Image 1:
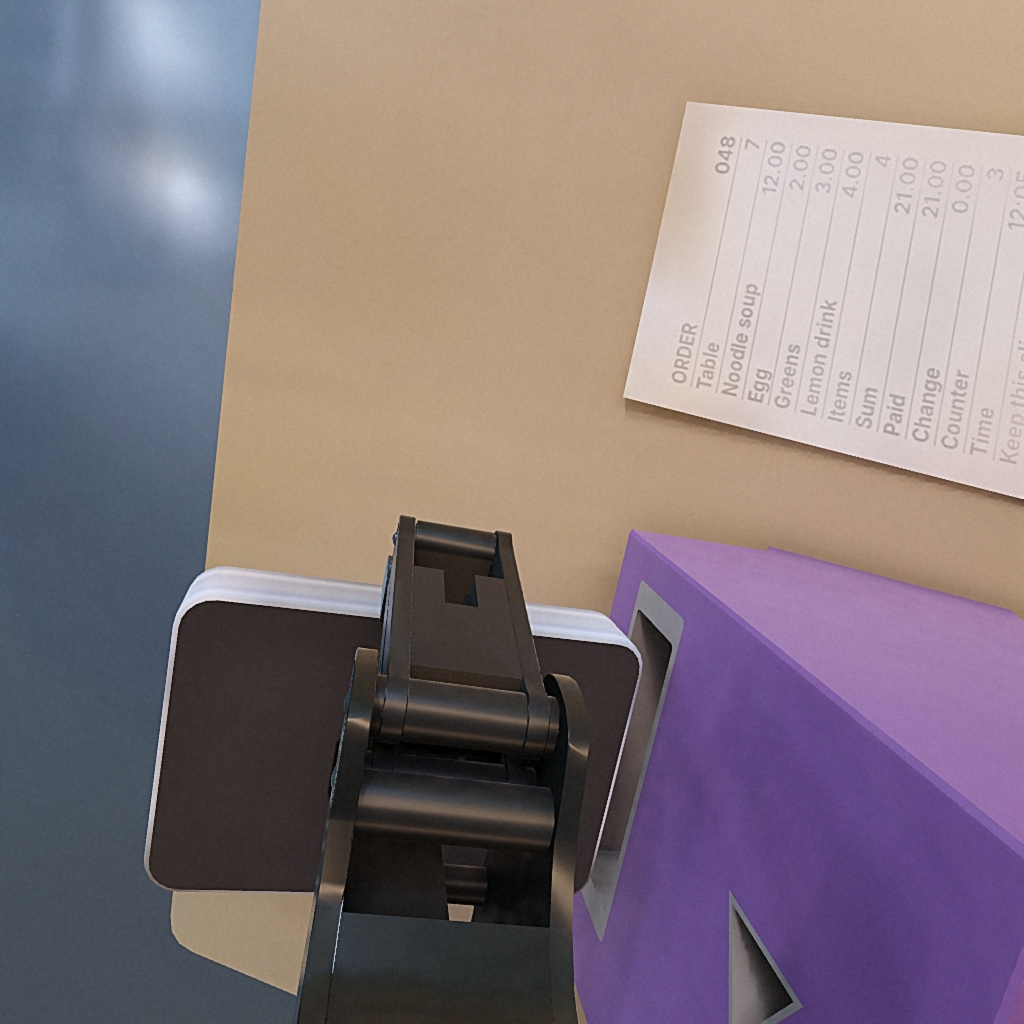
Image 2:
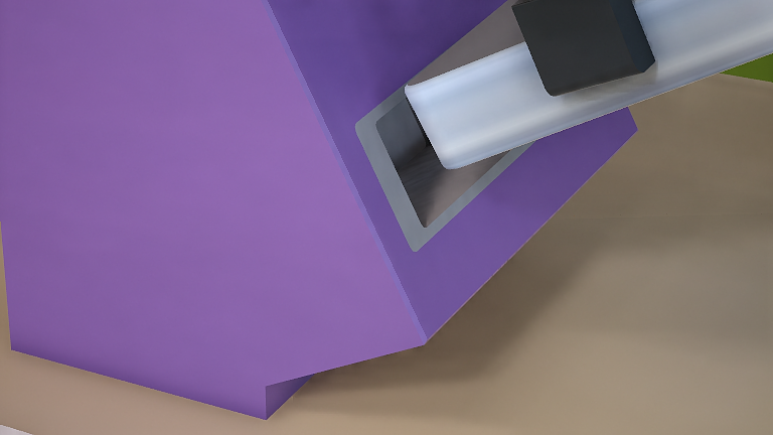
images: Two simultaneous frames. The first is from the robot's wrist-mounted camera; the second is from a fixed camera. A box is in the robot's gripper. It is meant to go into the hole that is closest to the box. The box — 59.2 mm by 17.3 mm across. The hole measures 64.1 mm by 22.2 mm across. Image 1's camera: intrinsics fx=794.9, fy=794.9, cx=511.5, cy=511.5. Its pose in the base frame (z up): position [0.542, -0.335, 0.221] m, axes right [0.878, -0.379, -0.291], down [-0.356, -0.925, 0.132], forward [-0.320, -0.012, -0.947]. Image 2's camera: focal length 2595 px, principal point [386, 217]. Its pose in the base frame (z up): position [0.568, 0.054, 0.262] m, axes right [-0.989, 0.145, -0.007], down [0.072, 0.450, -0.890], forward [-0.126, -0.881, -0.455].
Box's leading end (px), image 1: [604, 755]
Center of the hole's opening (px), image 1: [621, 756]
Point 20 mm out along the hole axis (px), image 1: [537, 748]
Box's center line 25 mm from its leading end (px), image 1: [492, 747]
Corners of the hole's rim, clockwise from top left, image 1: [638, 607], [673, 645], [604, 912], [579, 848]
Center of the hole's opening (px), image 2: [473, 112]
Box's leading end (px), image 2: [480, 77]
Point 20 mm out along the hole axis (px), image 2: [557, 85]
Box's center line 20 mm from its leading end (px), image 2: [564, 44]
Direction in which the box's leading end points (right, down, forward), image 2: [-0.77, 0.28, 0.58]
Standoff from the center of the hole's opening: 7.3 mm
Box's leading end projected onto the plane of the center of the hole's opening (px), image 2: [450, 87]
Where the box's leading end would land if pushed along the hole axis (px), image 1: [635, 758]
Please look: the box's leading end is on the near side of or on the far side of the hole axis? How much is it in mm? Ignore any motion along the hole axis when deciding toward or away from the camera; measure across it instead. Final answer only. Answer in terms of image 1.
7.9 mm to the near side
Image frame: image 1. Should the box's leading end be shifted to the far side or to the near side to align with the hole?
Far side
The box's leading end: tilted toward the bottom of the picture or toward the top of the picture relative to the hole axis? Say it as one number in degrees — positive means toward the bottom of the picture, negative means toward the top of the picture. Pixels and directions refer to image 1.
-1
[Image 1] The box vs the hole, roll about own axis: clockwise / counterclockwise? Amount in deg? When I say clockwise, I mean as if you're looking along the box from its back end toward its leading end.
0 degrees
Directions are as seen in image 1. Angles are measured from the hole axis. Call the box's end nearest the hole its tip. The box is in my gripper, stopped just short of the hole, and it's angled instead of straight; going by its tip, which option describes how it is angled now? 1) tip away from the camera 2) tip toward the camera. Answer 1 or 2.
1
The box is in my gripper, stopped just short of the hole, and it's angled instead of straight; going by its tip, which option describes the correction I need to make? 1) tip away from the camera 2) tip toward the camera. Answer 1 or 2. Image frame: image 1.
2
